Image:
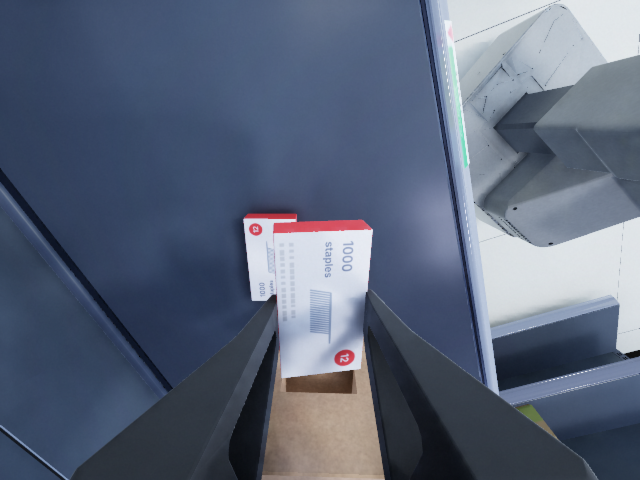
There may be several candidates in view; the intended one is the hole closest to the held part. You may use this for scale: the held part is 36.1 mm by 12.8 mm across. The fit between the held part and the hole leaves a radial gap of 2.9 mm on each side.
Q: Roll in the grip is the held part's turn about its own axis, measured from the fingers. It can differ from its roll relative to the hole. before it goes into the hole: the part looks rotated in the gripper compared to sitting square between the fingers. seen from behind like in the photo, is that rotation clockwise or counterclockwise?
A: counterclockwise

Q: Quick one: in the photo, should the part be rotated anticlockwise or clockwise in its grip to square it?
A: It should be rotated clockwise in its grip.

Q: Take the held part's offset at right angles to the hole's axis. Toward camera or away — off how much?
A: 17.7 mm toward the camera.

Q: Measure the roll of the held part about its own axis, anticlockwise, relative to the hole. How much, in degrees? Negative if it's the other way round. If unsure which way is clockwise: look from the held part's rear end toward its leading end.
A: 10

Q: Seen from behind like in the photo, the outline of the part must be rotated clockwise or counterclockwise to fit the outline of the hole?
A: clockwise

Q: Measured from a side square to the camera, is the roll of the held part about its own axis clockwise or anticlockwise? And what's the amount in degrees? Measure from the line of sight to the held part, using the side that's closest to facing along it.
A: Anticlockwise, 9°
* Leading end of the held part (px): x=319, y=362
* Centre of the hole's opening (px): x=318, y=378
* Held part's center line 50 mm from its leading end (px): x=321, y=267
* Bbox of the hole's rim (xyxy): [279, 364, 357, 394]
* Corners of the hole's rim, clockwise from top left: x=284, y=364, x=353, y=366, x=357, y=394, x=279, y=391
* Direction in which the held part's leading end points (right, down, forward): [-0.01, 0.93, 0.36]
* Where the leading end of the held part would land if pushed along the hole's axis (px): x=318, y=407
